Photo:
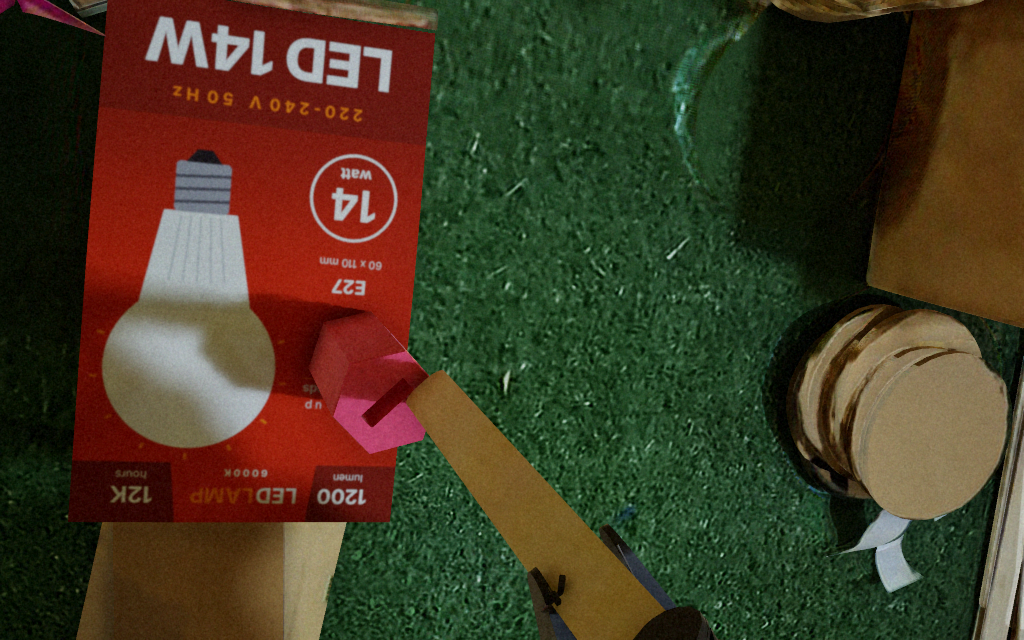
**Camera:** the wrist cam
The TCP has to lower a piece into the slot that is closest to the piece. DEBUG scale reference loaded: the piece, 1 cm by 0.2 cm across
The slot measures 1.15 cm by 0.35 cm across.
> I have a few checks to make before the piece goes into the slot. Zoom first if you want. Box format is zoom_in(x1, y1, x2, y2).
zoom_in(300, 270, 540, 510)
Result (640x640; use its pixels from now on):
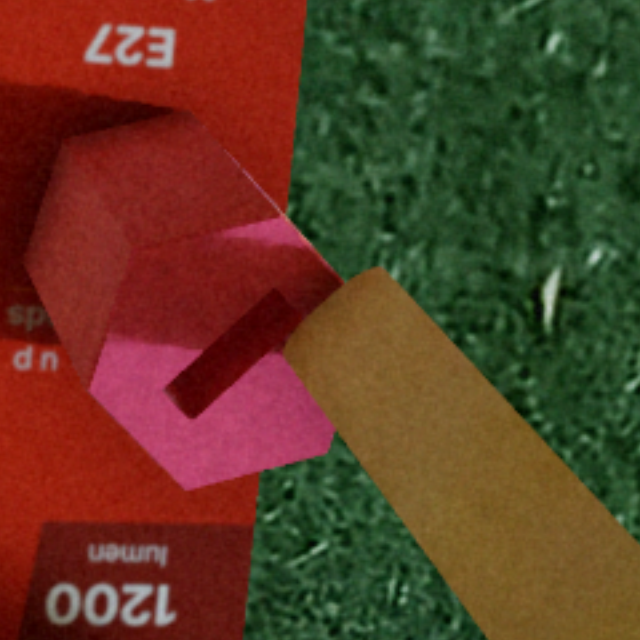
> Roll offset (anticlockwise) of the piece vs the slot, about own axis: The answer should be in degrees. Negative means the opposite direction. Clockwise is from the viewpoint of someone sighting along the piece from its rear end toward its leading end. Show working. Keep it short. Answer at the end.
Across its leading end, its midline runs from (289, 348) to (375, 272)
Matched to the slot, that would run from (290, 348) to (375, 271)
So it's rolled about 1° clockwise
Answer: -1
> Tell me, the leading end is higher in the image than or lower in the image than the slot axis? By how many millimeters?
higher, 3.0 mm
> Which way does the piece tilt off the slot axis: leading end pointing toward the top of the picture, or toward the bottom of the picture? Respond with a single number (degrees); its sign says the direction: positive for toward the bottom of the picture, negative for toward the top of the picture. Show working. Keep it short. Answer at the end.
Leading end at (332, 310)
50 mm back along its center line: (524, 543)
If it were straight, that would be at (515, 527)
The difference has a component of 16.7 px toward the bottom of the picture
At about 15.83 px/mm, that's 16.7 / 15.83 = 1.1 mm
Its rear end leans asin(1.1 / 50) = 1° that way, so its leading end points toward the top of the picture
Answer: -1
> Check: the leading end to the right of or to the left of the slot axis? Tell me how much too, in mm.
right, 7.6 mm
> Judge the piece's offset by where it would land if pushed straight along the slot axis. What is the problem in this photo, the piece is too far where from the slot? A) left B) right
B
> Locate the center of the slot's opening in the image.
(233, 354)
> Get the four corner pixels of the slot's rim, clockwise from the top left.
(160, 390), (274, 286), (304, 319), (191, 422)
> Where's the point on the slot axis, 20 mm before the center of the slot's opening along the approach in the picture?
(287, 433)
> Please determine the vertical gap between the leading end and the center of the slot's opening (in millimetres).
0.7 mm
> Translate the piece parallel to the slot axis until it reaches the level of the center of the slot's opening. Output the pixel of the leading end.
(330, 307)
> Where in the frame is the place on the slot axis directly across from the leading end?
(234, 357)
